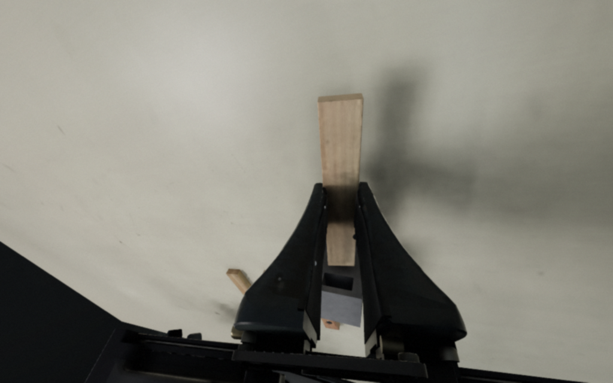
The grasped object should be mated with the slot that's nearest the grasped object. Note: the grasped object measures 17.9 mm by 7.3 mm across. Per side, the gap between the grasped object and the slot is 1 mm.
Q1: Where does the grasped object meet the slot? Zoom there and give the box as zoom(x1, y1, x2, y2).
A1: zoom(290, 170, 420, 300)
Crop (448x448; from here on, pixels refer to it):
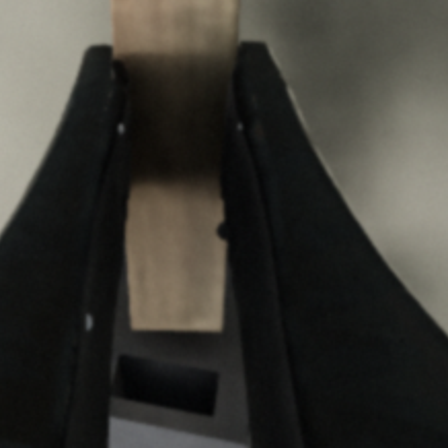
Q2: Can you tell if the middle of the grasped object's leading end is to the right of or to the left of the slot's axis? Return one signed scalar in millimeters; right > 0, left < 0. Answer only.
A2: 3.1
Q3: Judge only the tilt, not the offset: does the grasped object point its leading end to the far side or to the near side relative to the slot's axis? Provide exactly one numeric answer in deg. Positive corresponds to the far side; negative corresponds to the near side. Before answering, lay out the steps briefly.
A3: If it were straight, the grasped object would be seen about 35° from end-on
It's seen about 35° from end-on
Its back end leans 35 - 35 = 0°
So: 0
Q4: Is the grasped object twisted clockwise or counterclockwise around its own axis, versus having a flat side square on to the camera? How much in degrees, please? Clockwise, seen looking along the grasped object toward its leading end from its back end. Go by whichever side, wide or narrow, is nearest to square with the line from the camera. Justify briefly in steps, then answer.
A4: Across its leading end, its midline runs from [131, 314] to [221, 316]
Square to the camera, that would run from [131, 314] to [221, 317]
So it's rolled about 1° counterclockwise
So: counterclockwise, 1 deg
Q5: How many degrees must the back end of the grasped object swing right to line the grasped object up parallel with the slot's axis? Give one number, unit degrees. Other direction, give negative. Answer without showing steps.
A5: -1
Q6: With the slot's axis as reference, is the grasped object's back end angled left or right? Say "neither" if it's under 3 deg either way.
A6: neither
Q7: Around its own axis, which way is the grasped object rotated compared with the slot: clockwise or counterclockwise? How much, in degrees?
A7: counterclockwise, 11 deg
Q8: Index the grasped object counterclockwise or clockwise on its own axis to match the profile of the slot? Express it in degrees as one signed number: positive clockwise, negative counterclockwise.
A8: 11
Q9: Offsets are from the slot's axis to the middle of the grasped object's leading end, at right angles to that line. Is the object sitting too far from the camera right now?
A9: Yes
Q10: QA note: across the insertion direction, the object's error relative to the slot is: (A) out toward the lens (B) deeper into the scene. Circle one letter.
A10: B
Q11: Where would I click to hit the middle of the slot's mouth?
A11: [164, 384]
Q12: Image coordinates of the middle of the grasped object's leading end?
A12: [176, 315]
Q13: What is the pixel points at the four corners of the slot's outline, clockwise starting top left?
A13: [119, 353], [219, 372], [213, 417], [108, 396]
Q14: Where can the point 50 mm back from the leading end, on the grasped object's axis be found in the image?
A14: [174, 129]
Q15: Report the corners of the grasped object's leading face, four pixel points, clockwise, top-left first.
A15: [132, 299], [220, 301], [222, 332], [131, 330]
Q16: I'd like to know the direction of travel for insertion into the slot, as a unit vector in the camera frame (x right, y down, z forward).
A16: [0.12, 0.79, 0.60]
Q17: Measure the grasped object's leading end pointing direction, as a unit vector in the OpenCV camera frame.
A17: [0.10, 0.79, 0.60]
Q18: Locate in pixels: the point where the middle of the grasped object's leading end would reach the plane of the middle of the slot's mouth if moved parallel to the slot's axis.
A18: [176, 329]
